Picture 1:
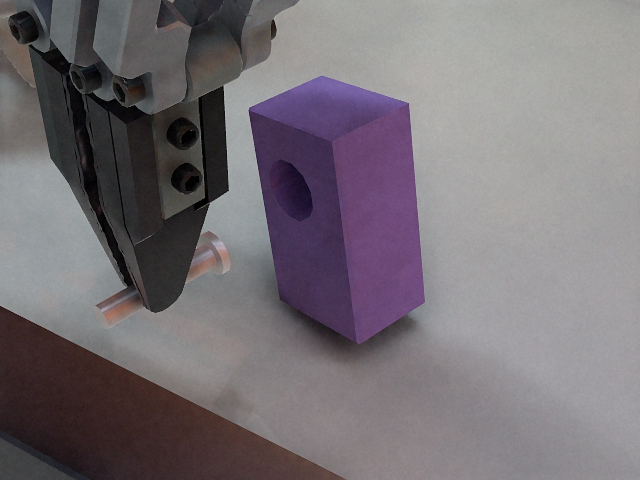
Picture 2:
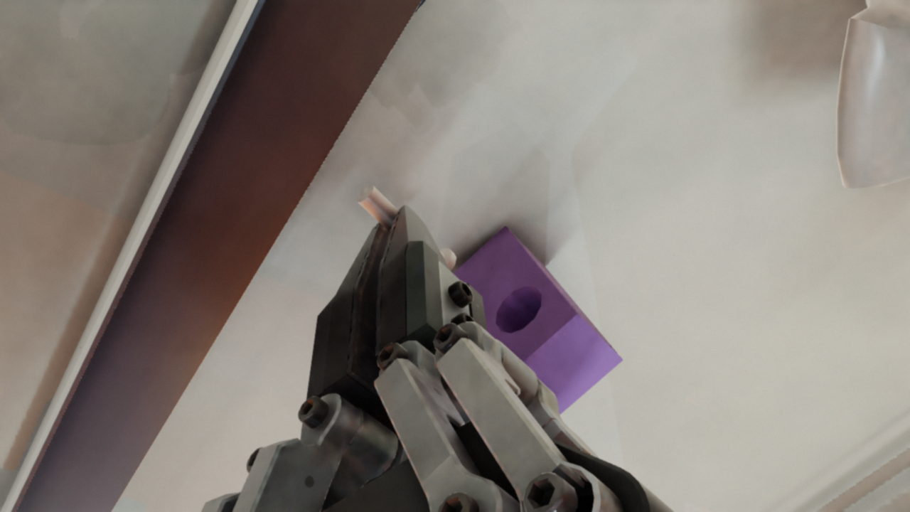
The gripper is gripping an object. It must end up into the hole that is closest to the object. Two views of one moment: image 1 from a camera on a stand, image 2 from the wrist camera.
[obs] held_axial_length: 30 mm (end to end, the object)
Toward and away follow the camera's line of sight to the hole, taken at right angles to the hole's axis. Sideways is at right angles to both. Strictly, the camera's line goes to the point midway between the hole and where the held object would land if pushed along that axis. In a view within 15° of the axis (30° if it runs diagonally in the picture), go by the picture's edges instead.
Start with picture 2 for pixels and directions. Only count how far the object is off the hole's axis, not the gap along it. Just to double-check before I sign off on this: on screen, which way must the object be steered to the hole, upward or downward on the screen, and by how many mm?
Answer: Upward, 6.0 mm
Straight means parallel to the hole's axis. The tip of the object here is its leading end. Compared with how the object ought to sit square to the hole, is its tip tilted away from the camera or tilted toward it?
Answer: Toward it
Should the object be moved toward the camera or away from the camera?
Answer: toward the camera
